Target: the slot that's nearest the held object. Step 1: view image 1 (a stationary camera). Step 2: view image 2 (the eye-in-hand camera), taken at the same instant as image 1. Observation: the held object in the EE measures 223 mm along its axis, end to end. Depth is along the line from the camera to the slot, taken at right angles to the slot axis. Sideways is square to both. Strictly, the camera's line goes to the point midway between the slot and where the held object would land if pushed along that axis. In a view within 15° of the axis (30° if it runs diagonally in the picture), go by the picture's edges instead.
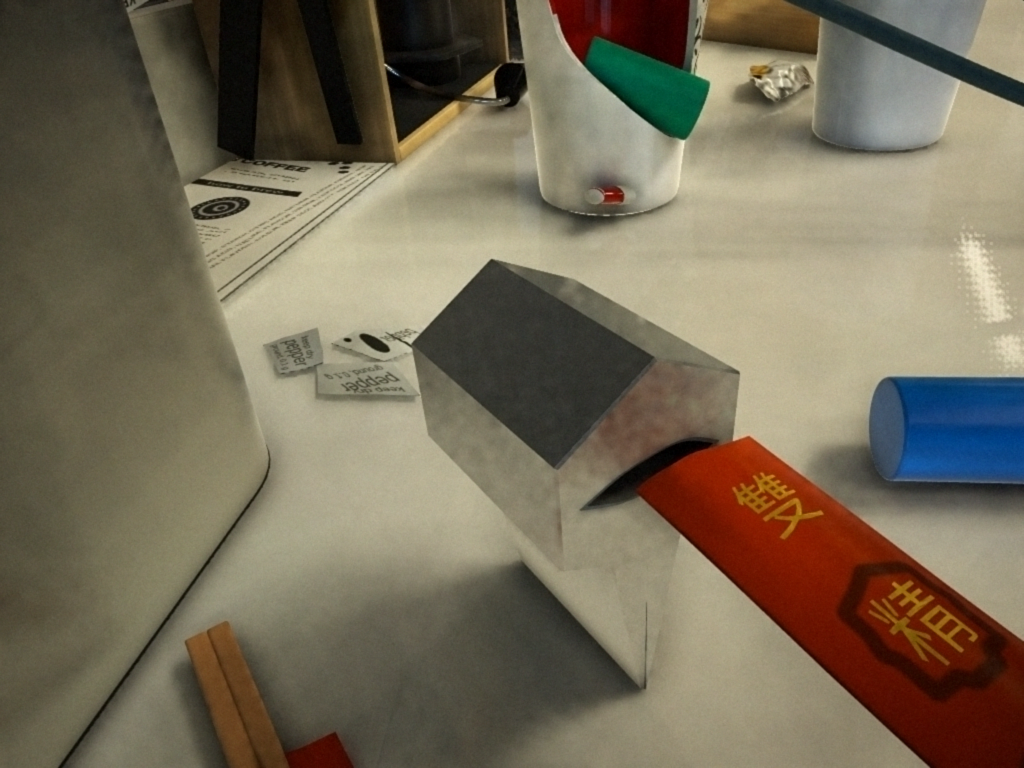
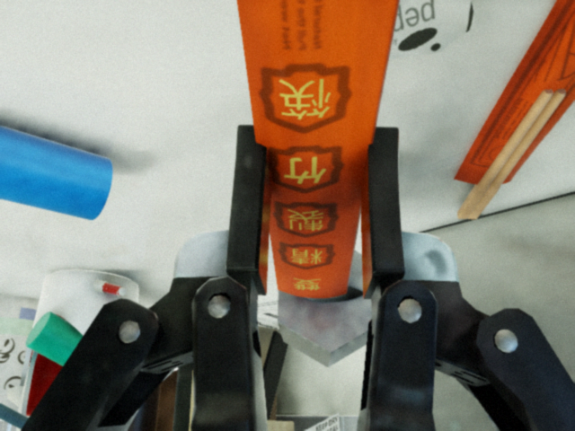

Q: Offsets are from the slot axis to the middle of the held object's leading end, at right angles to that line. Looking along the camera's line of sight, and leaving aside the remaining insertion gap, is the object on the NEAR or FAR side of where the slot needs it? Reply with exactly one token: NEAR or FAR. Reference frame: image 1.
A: FAR
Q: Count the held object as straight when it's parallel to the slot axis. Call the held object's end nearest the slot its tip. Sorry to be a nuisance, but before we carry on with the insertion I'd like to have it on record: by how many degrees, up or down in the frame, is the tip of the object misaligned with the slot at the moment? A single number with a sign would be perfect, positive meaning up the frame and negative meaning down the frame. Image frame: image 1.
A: +4°
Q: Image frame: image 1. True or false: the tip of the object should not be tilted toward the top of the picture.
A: True
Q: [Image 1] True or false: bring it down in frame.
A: True
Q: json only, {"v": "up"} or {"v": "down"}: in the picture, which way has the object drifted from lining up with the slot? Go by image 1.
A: {"v": "up"}
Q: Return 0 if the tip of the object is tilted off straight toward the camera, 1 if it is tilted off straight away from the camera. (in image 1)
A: 0
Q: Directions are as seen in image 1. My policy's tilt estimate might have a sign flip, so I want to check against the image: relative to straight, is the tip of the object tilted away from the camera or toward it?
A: The tip is tilted toward the camera.
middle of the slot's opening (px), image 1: (653, 471)
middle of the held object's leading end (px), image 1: (692, 459)
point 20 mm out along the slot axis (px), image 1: (741, 538)
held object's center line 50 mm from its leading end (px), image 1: (957, 681)
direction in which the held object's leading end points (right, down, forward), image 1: [-0.55, -0.53, 0.65]
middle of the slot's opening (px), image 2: (329, 292)
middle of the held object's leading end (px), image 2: (312, 292)
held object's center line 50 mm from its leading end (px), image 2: (313, 239)
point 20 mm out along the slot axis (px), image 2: (331, 279)
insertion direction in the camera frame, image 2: [0.04, 0.36, 0.93]
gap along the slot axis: 2.3 mm
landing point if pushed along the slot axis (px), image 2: (312, 293)
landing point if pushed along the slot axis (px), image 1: (682, 453)
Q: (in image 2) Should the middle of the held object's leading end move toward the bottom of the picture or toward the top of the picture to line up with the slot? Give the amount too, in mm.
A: up, 0.4 mm
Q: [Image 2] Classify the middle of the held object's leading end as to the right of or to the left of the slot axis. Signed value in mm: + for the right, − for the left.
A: -7.0
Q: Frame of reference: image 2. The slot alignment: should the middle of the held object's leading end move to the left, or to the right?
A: right
